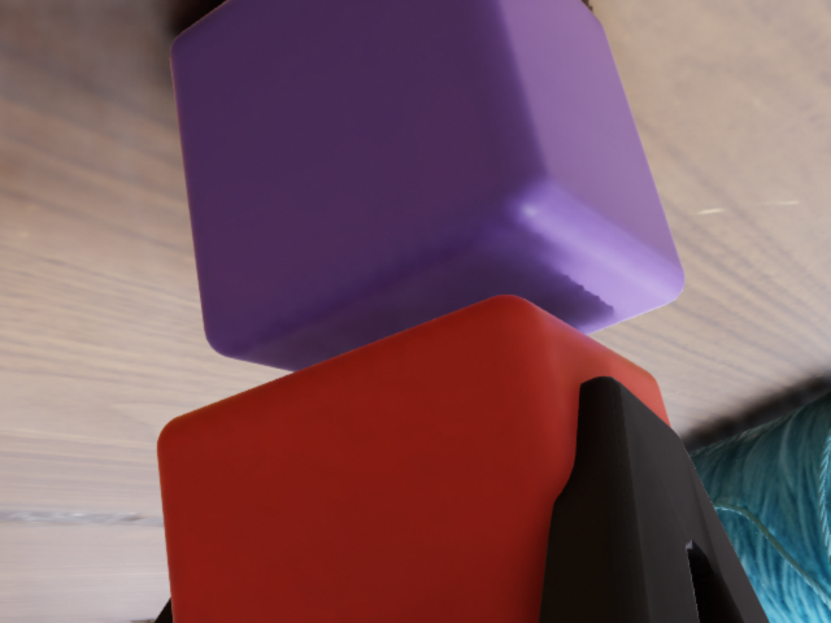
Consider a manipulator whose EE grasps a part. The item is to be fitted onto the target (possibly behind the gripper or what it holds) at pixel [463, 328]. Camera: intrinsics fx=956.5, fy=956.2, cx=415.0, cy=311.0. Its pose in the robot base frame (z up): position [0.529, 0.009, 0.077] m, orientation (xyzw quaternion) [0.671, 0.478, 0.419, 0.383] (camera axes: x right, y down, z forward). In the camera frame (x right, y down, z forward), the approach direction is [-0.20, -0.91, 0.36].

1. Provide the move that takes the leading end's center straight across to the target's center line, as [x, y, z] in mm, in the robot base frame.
[1.7, 5.8, 0.0]

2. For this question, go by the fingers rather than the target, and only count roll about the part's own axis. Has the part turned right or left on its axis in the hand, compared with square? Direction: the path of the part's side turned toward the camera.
Right

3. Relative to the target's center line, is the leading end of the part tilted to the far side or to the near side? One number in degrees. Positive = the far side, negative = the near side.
-0.4

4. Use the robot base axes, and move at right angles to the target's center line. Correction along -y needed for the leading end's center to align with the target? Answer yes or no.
No

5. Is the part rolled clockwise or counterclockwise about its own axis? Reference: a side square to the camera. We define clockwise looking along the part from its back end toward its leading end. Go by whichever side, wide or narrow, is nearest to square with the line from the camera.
Counterclockwise

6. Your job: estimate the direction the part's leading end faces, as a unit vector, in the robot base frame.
[-0.01, 0.01, -1.00]

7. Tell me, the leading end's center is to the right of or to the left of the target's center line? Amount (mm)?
Left, 6.0 mm

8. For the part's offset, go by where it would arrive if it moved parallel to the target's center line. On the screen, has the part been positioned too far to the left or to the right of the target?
It has been positioned too far to the left.

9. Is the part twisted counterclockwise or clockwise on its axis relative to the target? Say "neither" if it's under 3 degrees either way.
Clockwise

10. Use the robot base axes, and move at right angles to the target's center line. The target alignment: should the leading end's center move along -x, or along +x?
+x

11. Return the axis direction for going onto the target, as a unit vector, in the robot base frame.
[0.00, 0.00, -1.00]

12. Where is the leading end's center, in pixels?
x=421, y=390

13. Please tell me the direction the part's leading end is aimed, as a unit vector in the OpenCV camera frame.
[-0.19, -0.92, 0.35]

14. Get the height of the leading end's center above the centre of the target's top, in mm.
6.3 mm

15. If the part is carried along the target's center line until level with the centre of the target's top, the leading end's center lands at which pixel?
x=410, y=336
